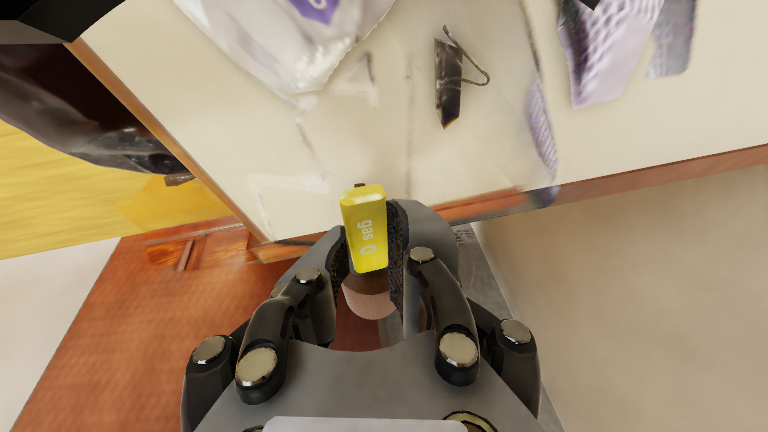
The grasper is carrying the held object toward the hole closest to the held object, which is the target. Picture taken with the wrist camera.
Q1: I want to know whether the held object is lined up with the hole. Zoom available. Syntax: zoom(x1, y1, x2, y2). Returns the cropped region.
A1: zoom(330, 170, 450, 290)
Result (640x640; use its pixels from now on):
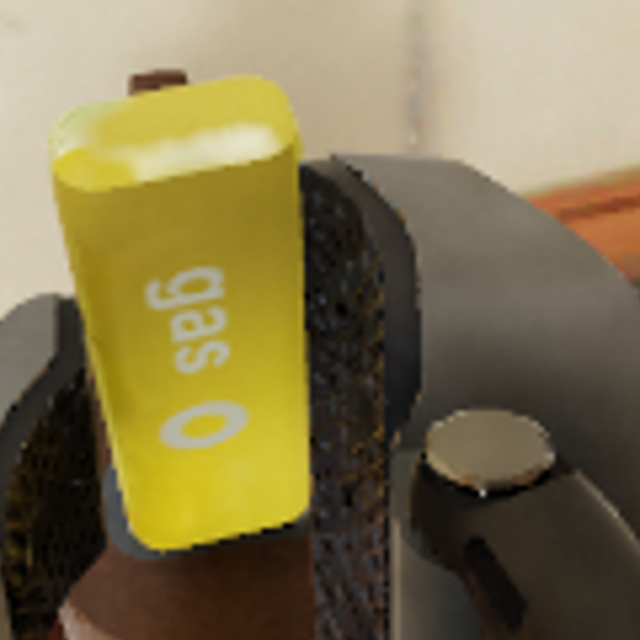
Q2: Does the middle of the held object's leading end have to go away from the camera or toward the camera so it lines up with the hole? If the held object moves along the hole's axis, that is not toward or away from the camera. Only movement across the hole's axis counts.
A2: away
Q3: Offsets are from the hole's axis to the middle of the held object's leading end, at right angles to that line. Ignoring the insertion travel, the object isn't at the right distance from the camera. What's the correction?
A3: Move it farther from the camera.
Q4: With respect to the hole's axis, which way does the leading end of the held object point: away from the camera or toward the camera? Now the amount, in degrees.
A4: toward, 2.6°
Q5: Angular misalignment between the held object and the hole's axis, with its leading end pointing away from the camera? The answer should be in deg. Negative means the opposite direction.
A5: -2.6
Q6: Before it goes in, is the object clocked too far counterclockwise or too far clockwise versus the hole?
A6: counterclockwise
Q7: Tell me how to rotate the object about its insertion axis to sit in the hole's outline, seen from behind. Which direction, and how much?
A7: Clockwise, 4.2 degrees
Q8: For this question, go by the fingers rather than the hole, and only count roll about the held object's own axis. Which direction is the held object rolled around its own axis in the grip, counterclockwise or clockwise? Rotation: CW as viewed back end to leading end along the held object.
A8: counterclockwise
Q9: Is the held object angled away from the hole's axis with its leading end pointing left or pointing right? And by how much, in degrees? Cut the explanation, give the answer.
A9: right, 1.3°
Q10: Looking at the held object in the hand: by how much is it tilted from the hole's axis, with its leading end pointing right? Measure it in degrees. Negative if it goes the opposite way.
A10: +1.3
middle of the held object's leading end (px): (219, 502)
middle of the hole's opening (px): (220, 489)
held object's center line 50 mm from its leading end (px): (182, 214)
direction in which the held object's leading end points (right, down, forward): [0.03, 0.65, 0.76]
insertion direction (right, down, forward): [0.00, 0.62, 0.79]
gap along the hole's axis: 1.7 mm
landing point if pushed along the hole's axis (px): (220, 509)
